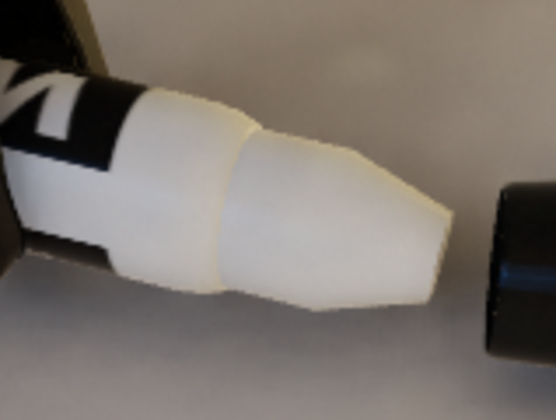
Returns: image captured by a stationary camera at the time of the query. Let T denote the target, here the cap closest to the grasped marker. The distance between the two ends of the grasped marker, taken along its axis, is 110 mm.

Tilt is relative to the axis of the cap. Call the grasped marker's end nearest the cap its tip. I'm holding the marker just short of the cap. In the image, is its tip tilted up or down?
Down

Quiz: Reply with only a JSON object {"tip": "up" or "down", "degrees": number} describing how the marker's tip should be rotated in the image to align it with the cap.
{"tip": "up", "degrees": 10}

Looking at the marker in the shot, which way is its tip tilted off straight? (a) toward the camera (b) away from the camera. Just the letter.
a

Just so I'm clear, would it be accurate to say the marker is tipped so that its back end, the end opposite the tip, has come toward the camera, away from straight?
No

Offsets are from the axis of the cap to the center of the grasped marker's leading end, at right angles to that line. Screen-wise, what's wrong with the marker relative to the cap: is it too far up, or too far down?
It's too far up on the screen.

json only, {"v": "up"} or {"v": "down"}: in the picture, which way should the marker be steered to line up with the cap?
{"v": "down"}
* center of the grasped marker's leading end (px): [440, 257]
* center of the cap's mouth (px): [497, 271]
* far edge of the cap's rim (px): [492, 270]
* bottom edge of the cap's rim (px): [489, 354]
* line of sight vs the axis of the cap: 86°
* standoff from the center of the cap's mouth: 5.1 mm
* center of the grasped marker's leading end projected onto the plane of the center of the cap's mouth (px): [498, 261]
